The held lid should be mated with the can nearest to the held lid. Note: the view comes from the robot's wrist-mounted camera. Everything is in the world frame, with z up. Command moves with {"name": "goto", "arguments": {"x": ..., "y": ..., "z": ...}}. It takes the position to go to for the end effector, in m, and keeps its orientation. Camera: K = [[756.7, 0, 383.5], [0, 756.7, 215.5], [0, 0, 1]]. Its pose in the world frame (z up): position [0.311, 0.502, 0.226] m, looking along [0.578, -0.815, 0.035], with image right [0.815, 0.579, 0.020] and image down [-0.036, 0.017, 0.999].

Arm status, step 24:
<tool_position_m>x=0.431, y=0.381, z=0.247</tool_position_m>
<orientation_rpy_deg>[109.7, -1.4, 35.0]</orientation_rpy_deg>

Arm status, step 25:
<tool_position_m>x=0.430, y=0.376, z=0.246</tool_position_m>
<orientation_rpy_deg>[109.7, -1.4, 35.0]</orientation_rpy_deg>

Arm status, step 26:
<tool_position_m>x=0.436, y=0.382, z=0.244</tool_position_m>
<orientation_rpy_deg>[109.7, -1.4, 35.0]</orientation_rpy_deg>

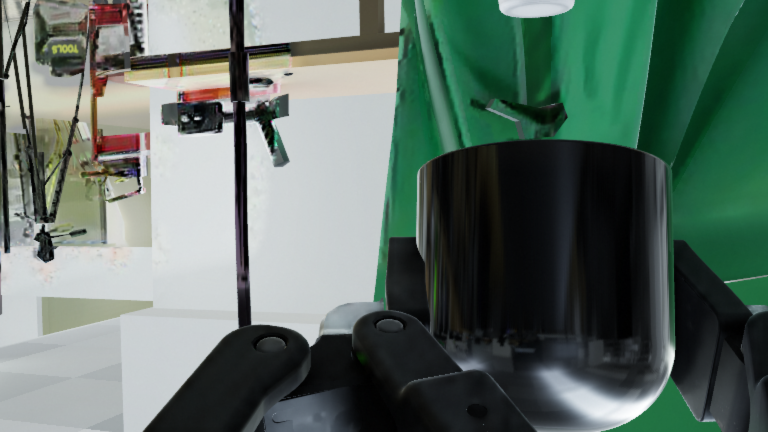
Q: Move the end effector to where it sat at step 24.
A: {"name": "goto", "arguments": {"x": 0.431, "y": 0.381, "z": 0.247}}
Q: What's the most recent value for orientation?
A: [109.7, -1.4, 35.0]
